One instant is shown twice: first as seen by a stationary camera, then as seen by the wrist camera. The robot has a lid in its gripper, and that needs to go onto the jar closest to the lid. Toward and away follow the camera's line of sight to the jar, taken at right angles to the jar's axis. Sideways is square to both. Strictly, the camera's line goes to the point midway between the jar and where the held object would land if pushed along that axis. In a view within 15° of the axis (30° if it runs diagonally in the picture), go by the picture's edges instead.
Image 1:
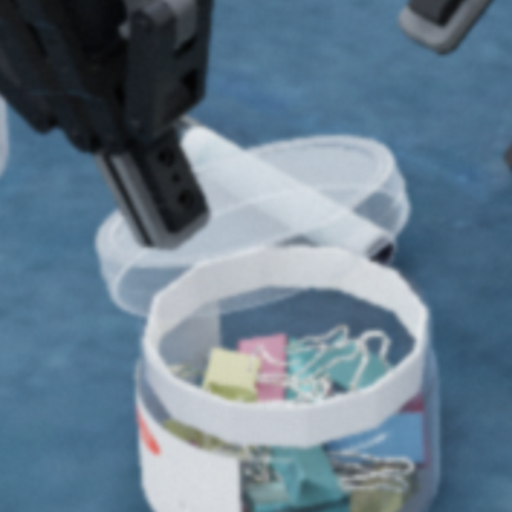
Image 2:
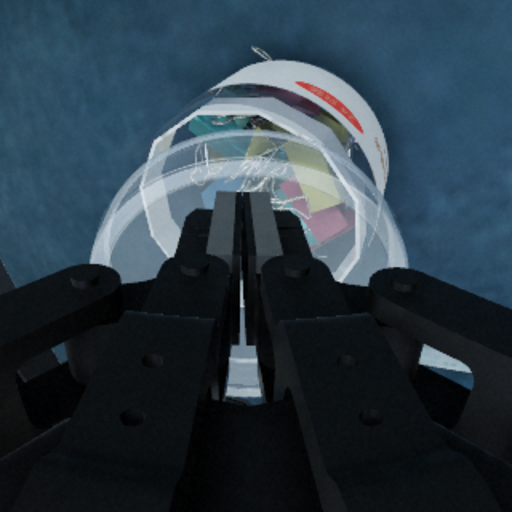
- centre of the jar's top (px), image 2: (242, 222)
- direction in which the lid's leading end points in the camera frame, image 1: [0.25, 0.90, 0.37]
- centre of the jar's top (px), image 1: (285, 324)
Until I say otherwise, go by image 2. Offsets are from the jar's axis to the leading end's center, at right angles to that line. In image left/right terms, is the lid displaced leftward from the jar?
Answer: No
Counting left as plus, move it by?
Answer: 11 mm
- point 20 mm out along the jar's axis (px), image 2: (221, 250)
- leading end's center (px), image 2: (249, 267)
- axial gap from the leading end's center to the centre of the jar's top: 24 mm
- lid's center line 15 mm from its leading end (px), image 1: (247, 209)
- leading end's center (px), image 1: (260, 250)
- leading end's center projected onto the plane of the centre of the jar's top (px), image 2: (270, 230)
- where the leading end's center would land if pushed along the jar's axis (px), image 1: (263, 308)
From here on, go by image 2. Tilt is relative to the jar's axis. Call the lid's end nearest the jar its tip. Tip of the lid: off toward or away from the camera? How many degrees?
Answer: Away, 10°
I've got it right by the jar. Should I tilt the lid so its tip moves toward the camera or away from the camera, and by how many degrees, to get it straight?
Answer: Tip toward the camera, 10°
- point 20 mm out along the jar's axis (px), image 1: (283, 274)
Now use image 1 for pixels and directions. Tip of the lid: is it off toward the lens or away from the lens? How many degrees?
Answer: Toward the lens, 15°
